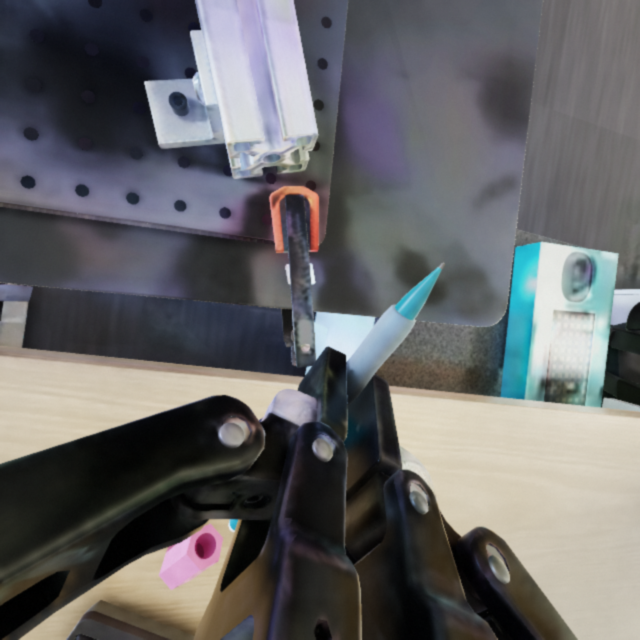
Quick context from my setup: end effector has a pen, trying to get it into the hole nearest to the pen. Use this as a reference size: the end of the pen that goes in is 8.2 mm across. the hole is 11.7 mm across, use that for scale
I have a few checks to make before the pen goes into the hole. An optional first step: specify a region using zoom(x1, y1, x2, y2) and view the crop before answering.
zoom(150, 490, 250, 590)
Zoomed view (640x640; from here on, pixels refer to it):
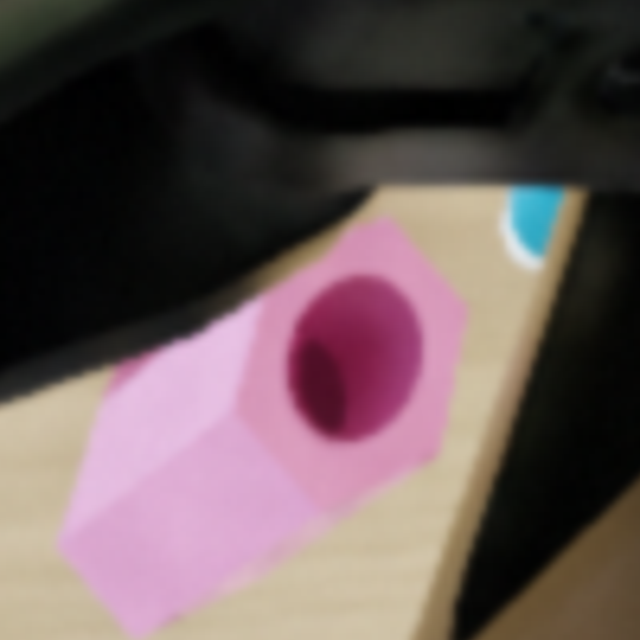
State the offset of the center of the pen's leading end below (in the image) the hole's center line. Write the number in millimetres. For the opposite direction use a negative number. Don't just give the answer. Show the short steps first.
Leading end at (540, 227), hole at (356, 356)
Gap along the axis ≈ 34.1 mm
Pushed straight in, it lands at (344, 375)
Its miss has a component of 21.4 px down in the image
Scale that way ≈ 14.63 px/mm
Offset = 21.4 / 14.63 = 1.5 mm
=> 1.5
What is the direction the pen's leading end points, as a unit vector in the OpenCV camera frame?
[-0.50, 0.76, 0.42]
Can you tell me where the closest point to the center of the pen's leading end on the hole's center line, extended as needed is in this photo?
(551, 207)
